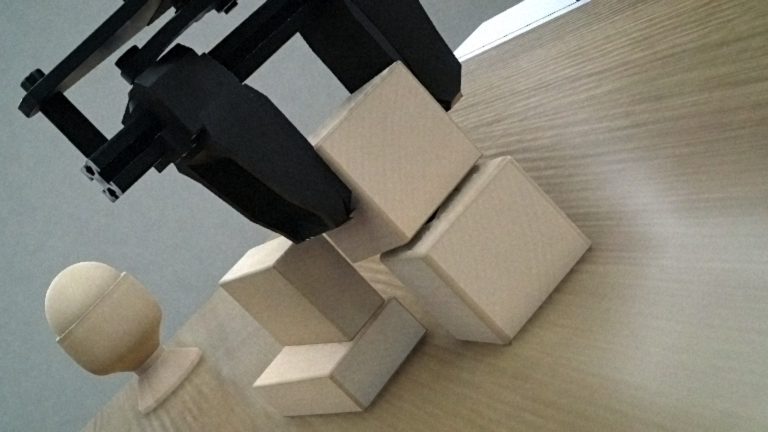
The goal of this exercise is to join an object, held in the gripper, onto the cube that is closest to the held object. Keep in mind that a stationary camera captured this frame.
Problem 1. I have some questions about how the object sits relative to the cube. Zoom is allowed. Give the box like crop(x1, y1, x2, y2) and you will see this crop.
crop(310, 0, 640, 330)
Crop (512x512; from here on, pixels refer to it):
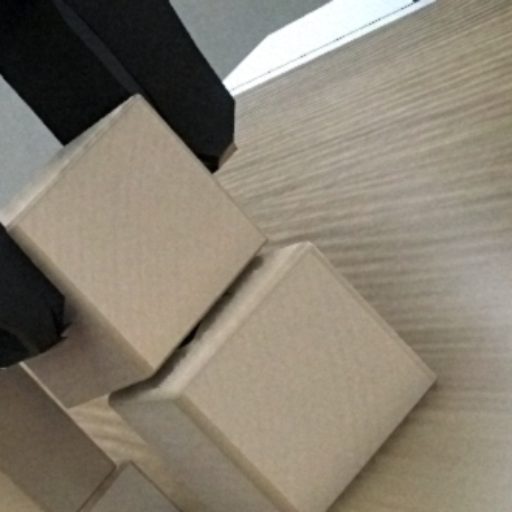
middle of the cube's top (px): (201, 321)
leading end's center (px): (166, 326)
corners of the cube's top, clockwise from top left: (229, 259), (309, 236), (168, 394), (101, 400)
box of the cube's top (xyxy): [101, 236, 309, 400]
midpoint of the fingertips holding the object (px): (110, 270)
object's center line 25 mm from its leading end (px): (55, 208)
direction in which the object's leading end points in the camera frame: [0.68, 0.71, 0.17]
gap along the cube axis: 1.4 mm
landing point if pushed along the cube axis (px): (172, 333)
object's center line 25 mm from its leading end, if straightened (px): (54, 210)
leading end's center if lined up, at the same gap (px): (194, 314)
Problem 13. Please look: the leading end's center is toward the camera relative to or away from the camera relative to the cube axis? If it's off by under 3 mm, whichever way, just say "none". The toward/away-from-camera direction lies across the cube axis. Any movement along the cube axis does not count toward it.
away
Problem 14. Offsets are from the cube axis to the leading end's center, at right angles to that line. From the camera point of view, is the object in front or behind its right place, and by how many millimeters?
Behind, 8.1 mm
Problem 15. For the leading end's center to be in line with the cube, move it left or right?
right
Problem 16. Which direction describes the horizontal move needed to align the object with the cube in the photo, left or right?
Right
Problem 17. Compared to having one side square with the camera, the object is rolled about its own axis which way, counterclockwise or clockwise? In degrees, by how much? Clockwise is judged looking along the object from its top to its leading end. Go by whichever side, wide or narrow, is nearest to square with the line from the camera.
counterclockwise, 28°
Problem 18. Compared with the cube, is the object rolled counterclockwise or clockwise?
counterclockwise
